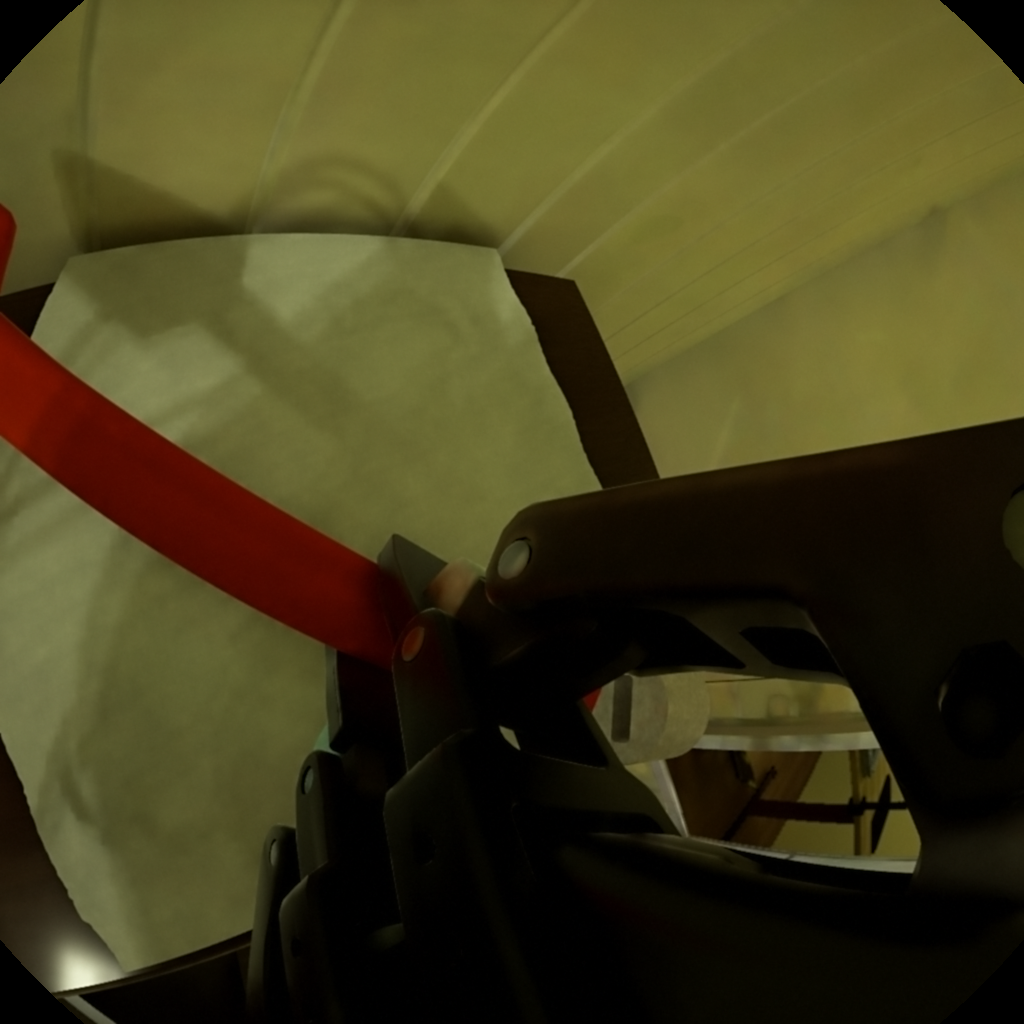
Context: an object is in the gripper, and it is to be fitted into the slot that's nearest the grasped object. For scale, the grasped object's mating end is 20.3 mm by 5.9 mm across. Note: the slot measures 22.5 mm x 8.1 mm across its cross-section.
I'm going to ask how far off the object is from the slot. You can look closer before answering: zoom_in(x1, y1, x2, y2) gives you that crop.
zoom_in(540, 640, 690, 790)
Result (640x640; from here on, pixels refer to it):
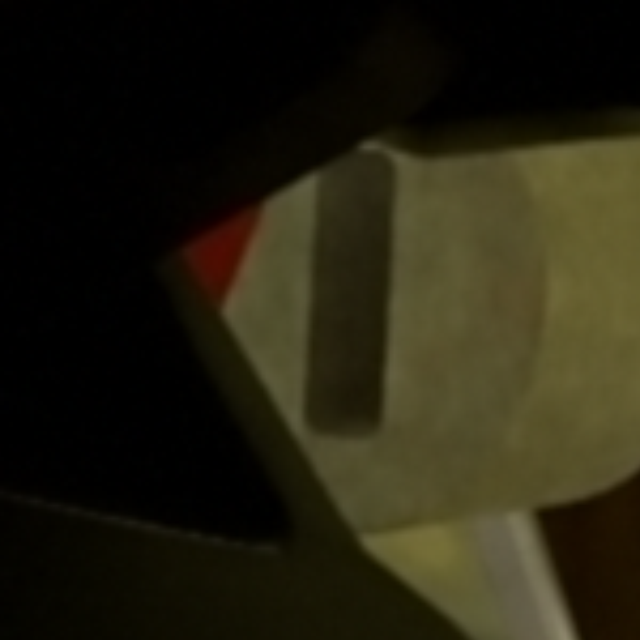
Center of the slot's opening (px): (349, 294)
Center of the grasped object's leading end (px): (209, 280)
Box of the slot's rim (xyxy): [301, 148, 397, 442]
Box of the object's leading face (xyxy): [132, 153, 288, 410]
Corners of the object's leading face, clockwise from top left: (228, 153), (288, 173), (189, 410), (132, 383)

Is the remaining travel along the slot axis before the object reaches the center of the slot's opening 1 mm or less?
No
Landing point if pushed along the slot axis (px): (344, 280)

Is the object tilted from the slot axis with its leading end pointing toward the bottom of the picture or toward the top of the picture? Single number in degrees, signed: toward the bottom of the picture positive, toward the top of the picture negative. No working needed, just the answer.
11.8

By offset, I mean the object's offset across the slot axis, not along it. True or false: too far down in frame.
False

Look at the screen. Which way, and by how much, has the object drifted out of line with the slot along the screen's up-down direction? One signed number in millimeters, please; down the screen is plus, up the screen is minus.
-1.0 mm

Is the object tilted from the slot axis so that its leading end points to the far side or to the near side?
Far side

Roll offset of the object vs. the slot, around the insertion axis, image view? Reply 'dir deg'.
cw 13.8

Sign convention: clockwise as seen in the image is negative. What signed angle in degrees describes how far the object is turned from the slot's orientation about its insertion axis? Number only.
-13.8

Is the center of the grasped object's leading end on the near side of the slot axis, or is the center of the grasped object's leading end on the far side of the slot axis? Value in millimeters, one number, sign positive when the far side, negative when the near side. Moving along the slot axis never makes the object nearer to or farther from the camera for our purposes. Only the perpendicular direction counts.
0.5
